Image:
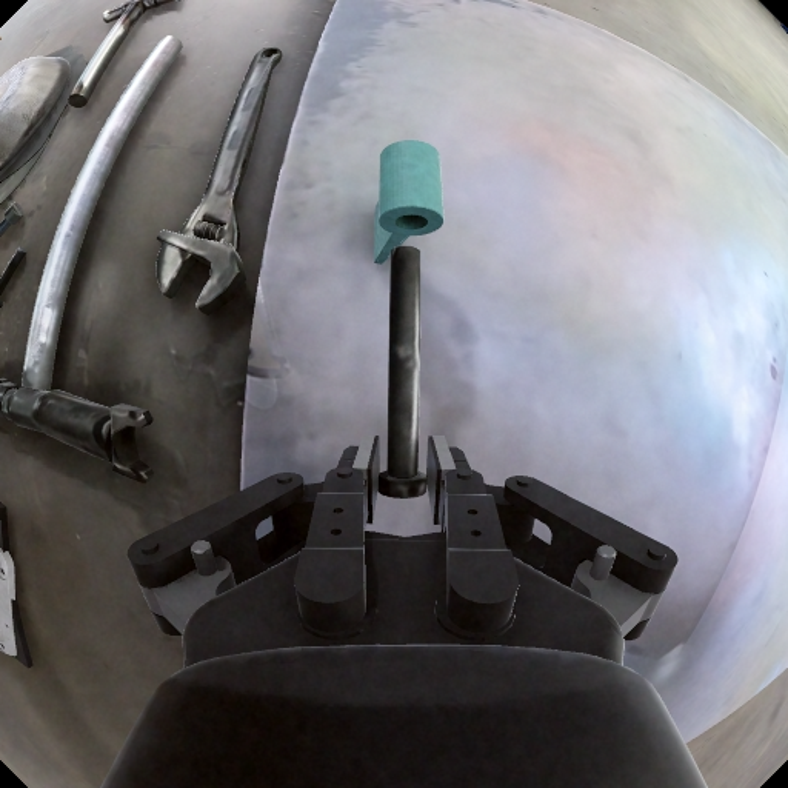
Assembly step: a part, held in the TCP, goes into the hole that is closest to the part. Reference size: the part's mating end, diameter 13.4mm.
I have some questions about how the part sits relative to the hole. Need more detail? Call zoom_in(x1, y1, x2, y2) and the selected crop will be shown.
zoom_in(300, 190, 480, 370)
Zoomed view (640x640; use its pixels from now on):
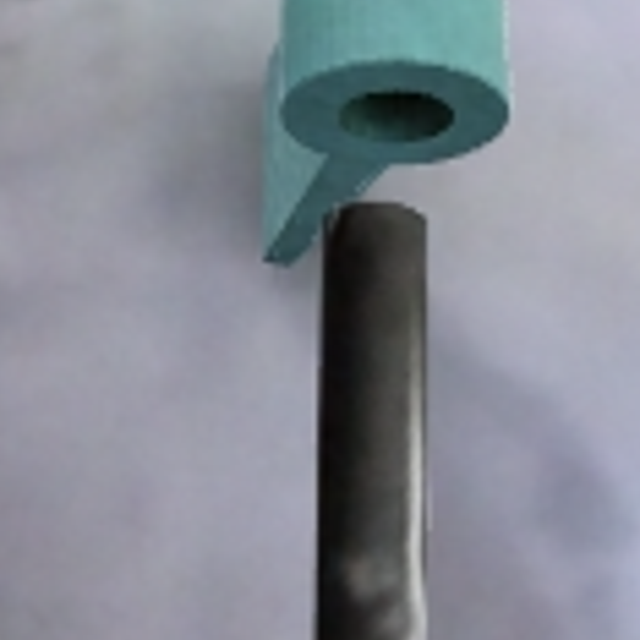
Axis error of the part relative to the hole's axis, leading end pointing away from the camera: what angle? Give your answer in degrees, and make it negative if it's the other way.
-3.0
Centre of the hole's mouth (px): (395, 117)
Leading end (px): (374, 217)
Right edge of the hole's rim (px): (454, 117)
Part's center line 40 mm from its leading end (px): (371, 533)
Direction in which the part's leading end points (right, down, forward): [0.01, -1.00, -0.03]
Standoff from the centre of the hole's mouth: 0.0155 m
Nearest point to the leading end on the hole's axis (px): (397, 224)
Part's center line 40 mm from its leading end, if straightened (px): (377, 530)
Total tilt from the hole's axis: 3.1°
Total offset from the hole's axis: 0.0035 m
